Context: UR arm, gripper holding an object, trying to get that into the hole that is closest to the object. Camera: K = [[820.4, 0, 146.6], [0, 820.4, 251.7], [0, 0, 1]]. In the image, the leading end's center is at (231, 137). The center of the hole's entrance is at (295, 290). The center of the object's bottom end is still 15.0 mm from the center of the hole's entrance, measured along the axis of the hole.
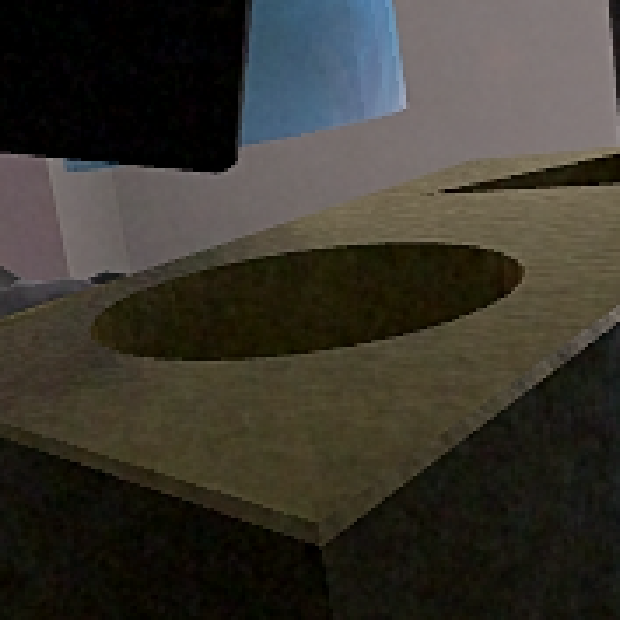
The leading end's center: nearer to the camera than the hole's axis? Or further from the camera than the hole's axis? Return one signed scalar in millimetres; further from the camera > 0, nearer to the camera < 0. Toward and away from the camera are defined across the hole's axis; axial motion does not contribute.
16
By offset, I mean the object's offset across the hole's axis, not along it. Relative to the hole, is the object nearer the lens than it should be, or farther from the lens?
Farther
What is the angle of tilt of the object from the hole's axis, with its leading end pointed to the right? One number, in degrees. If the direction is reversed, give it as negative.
0
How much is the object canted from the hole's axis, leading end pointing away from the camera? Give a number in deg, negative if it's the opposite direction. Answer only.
1
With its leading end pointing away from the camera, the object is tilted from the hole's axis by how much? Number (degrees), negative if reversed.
1
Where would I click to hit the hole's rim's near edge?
(312, 352)
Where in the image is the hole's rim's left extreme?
(92, 320)
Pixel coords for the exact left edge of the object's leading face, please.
(68, 167)
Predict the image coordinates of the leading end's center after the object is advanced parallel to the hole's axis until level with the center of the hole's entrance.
(252, 264)
